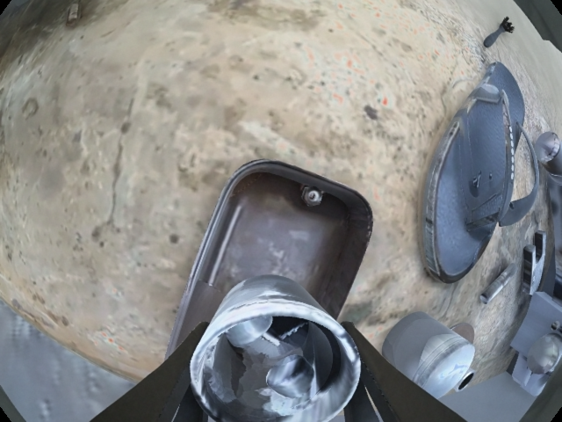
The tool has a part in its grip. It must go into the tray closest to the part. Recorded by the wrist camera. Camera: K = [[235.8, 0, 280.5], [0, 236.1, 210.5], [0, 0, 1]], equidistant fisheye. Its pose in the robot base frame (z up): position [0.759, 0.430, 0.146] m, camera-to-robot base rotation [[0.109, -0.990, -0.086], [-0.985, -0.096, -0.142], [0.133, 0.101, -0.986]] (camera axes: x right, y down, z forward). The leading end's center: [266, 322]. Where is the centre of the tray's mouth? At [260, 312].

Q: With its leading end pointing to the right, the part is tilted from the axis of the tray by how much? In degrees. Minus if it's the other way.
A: 5.6

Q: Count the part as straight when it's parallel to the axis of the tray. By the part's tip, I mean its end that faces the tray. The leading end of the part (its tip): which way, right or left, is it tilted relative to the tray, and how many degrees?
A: Right, 5.6°

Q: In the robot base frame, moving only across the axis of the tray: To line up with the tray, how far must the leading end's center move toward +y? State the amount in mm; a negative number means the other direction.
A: 3

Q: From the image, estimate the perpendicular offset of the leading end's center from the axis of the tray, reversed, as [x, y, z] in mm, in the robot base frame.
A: [3.1, 3.3, 0.0]

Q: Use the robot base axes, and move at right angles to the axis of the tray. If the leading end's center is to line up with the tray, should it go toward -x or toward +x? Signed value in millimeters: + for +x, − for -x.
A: 3

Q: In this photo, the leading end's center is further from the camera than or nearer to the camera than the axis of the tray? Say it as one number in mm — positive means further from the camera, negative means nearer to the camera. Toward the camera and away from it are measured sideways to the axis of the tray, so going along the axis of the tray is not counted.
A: 4

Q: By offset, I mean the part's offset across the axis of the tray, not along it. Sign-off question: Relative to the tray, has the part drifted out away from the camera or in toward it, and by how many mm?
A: Out away from the camera, 4 mm

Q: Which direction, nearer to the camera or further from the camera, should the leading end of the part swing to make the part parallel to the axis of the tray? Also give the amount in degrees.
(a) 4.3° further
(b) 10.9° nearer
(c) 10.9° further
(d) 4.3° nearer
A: b

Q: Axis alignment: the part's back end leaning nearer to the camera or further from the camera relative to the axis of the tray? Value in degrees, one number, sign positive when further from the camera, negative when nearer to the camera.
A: -10.9

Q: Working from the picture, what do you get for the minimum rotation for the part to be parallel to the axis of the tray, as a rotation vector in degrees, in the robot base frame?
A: [8, -10, 0]
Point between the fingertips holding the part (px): [275, 333]
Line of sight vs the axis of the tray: 30.3°
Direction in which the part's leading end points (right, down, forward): [-0.02, 0.08, 1.00]
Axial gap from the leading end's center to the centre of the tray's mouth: 7 mm
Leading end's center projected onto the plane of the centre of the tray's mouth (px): [265, 316]
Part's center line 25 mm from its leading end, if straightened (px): [270, 350]
